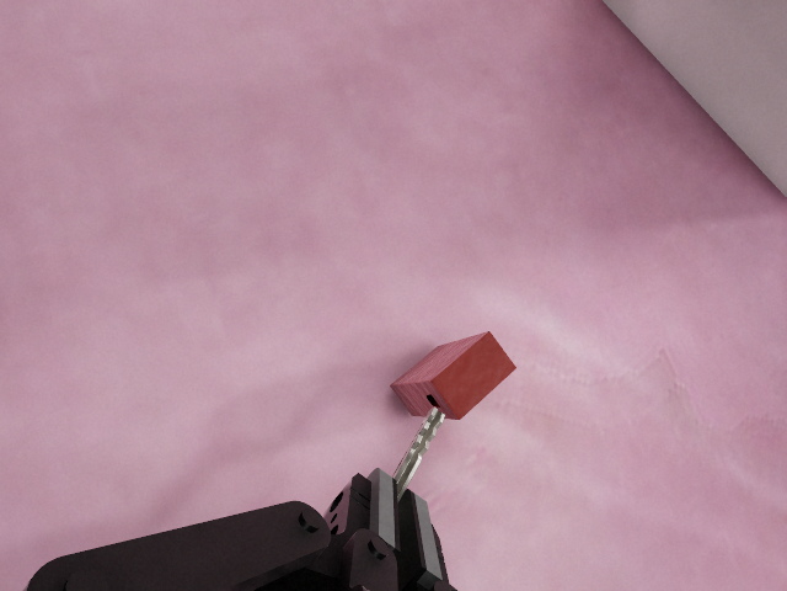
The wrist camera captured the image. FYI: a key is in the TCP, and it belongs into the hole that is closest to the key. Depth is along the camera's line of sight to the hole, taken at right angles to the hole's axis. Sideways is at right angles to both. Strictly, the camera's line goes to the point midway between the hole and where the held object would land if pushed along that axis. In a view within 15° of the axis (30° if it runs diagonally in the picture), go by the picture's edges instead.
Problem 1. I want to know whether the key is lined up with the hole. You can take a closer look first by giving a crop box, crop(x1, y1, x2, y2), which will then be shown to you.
crop(350, 360, 490, 500)
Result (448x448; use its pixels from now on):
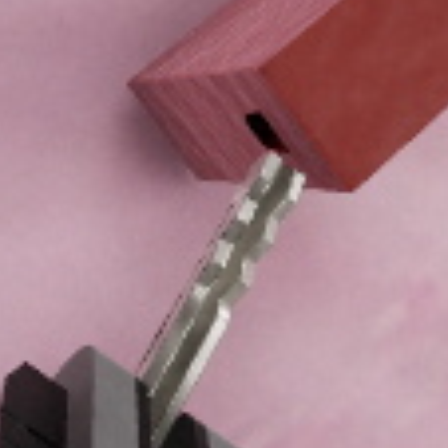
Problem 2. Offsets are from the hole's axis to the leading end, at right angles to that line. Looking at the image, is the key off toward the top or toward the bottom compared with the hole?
It's off toward the bottom of the image.
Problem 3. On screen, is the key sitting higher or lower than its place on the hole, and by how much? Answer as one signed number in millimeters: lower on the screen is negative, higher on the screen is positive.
-4 mm
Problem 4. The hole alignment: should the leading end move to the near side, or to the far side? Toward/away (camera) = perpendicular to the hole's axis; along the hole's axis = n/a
Far side
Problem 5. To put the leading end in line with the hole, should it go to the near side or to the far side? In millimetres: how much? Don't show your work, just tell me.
7 mm to the far side
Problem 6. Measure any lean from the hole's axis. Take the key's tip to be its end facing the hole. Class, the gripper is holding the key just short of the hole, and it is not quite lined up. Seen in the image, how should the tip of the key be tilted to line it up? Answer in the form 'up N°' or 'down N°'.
down 18°
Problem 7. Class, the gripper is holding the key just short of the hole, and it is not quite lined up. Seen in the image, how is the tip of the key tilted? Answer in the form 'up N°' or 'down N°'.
up 18°
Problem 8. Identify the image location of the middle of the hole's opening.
(264, 132)
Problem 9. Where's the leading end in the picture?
(281, 161)
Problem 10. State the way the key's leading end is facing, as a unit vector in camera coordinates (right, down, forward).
[0.51, -0.76, 0.41]
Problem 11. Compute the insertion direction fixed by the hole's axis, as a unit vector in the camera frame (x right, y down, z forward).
[0.75, -0.56, 0.35]
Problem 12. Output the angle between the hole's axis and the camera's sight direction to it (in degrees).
74
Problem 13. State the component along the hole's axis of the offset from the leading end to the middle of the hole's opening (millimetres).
3
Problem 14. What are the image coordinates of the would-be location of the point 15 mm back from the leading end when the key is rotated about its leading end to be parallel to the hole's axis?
(176, 253)
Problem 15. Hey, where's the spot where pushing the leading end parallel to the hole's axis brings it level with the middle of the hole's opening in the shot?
(300, 145)
